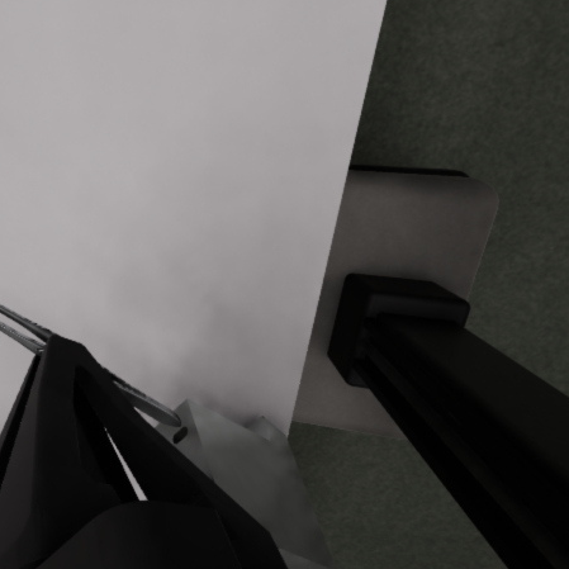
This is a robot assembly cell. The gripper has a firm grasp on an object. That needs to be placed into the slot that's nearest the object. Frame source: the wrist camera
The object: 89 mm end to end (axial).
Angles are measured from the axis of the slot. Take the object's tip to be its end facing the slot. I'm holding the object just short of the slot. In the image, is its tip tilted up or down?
Down

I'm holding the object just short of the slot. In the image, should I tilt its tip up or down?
Up

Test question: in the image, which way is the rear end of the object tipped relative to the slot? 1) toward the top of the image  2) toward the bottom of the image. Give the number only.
1

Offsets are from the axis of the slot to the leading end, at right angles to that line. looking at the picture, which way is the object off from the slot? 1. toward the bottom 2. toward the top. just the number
2

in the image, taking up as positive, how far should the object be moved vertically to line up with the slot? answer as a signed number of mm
-3.4 mm

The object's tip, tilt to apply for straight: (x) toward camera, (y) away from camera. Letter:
y

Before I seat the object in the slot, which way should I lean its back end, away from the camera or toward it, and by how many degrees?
Toward the camera, by 6 degrees.

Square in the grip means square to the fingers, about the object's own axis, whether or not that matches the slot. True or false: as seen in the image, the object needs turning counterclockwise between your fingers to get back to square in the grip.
True

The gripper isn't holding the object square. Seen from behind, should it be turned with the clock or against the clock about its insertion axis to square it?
It should be turned against the clock.
